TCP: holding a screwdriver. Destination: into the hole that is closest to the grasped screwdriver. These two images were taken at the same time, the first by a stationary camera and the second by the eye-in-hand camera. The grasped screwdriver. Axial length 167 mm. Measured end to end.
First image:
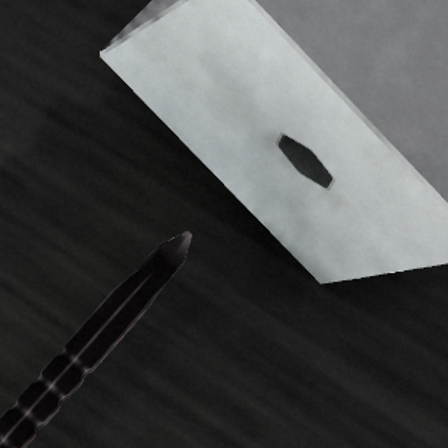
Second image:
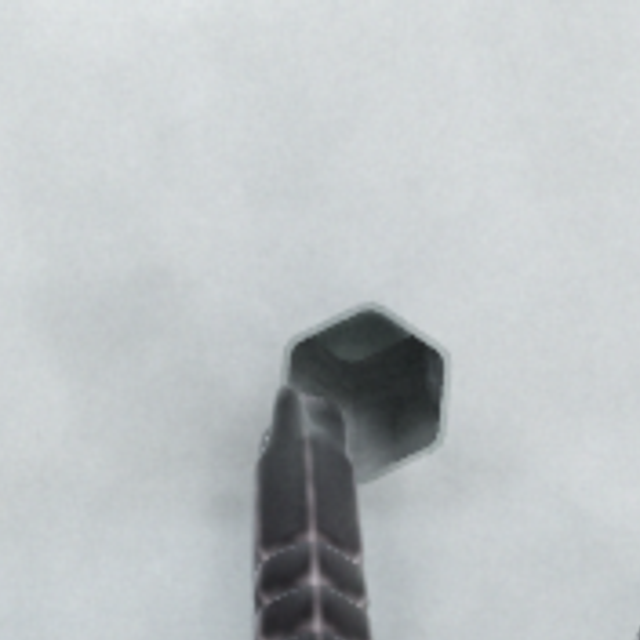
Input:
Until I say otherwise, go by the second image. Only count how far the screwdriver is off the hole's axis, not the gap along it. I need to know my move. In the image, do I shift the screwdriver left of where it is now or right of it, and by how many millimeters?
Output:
Right of it, 4.1 mm
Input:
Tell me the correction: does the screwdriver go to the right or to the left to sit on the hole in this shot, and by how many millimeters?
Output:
To the right, 4.1 millimeters
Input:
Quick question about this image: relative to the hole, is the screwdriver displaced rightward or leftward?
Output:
It's displaced leftward.
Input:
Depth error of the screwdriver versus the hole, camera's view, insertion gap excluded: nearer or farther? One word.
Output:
nearer
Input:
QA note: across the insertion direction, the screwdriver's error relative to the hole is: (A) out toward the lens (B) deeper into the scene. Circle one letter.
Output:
A
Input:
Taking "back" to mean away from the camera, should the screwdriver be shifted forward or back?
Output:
back
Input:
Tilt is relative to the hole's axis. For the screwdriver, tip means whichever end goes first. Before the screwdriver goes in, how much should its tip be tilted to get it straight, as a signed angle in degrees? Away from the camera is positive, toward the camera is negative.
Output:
+4°
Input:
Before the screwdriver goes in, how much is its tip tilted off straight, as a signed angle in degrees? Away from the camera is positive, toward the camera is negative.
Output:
-4°
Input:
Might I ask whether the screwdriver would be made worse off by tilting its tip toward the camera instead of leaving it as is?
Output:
Yes
